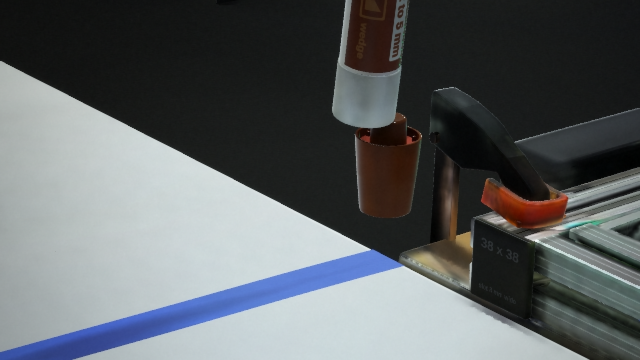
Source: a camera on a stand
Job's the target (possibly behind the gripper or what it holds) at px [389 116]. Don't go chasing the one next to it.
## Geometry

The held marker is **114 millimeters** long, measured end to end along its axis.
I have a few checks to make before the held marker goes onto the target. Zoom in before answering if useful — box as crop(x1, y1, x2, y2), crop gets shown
crop(270, 0, 470, 200)
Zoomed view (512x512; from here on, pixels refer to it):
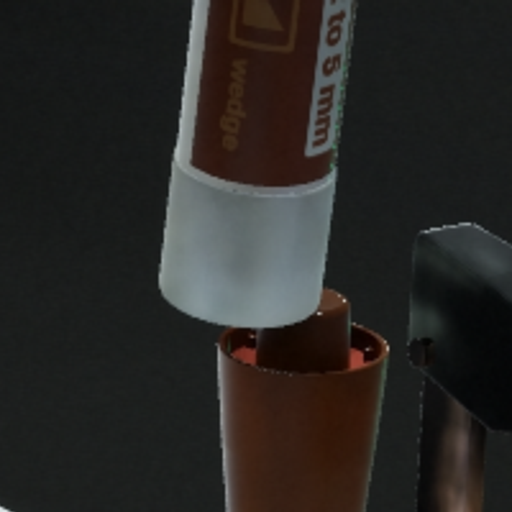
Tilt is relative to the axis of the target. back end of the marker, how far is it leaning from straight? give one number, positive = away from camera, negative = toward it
-5.8°
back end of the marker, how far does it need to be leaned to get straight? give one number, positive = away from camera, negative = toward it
+5.8°
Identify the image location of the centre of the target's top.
(305, 298)
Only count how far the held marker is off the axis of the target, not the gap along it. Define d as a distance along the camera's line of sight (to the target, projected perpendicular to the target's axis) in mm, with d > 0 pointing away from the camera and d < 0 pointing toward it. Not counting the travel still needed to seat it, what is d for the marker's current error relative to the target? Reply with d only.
-3
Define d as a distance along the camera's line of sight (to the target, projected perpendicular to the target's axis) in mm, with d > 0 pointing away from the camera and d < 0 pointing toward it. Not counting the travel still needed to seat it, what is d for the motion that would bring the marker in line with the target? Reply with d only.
3
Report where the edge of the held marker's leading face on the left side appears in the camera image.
(158, 284)
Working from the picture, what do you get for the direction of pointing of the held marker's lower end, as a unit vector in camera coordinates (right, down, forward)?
[-0.10, 0.89, 0.45]
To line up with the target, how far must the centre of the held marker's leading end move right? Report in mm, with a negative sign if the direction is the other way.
+7
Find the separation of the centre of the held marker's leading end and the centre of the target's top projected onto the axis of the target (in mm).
1 mm
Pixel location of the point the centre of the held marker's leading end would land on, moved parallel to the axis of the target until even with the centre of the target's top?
(238, 303)
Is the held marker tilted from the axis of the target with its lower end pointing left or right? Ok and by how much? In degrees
Left, 4.2°
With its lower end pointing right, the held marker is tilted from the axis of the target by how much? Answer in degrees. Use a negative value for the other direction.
-4.2
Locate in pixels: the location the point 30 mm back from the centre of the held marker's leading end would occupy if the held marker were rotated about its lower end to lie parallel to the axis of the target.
(250, 31)
